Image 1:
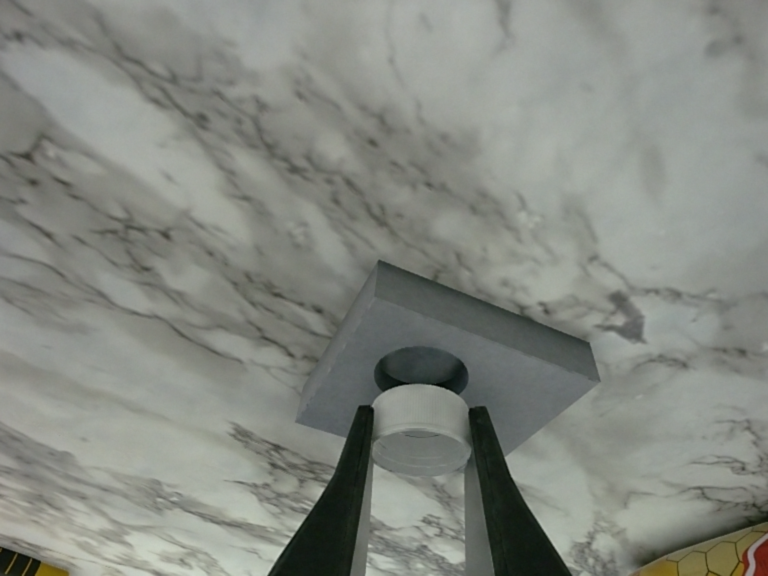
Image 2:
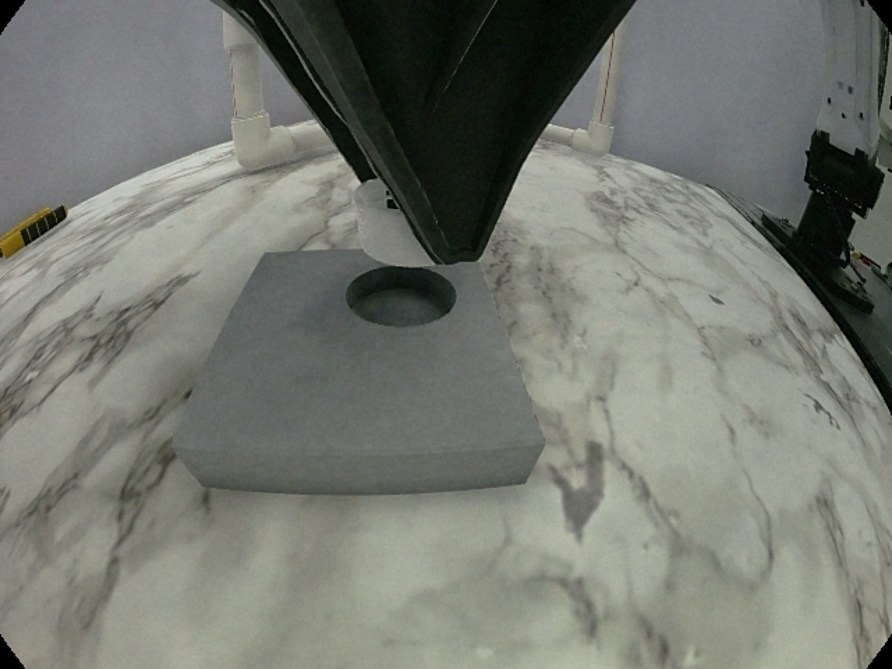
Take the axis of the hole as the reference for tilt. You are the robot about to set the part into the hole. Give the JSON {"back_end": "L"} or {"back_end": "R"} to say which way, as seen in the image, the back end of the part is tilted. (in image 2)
{"back_end": "L"}

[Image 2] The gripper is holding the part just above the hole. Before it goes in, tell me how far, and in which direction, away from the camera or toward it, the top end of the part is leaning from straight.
2 degrees, toward the camera

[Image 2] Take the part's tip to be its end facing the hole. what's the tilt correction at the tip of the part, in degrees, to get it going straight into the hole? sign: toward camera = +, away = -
+2°

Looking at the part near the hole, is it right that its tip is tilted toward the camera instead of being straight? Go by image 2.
No

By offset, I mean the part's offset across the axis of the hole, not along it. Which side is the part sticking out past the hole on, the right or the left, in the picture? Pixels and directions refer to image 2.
right

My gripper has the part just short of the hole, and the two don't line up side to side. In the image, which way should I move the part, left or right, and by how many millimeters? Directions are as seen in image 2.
Left, 3.7 mm

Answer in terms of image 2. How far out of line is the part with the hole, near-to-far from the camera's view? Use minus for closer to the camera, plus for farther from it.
+2.1 mm

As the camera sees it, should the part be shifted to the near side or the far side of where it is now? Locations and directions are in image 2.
the near side
